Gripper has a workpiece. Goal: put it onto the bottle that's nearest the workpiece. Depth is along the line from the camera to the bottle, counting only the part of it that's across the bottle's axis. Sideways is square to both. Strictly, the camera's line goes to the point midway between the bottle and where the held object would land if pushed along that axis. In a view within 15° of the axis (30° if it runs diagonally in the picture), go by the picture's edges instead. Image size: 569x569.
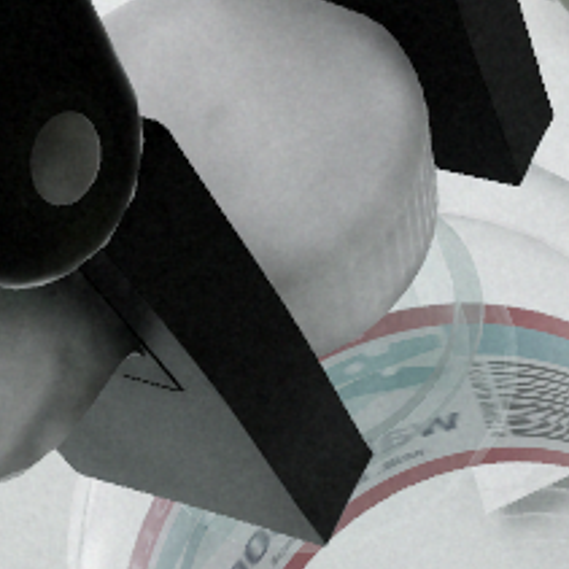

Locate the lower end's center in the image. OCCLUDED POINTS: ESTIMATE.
(247, 207)
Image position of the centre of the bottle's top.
(307, 322)
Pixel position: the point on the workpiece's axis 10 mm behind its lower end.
(224, 129)
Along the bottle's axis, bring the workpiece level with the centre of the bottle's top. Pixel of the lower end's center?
(306, 320)
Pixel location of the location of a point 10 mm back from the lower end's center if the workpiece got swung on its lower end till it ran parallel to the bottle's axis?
(202, 119)
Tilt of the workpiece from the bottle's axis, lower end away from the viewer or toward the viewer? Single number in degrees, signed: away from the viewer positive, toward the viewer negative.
9
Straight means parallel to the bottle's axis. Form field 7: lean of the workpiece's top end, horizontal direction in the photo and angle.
Right, 6°
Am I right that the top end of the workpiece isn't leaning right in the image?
No
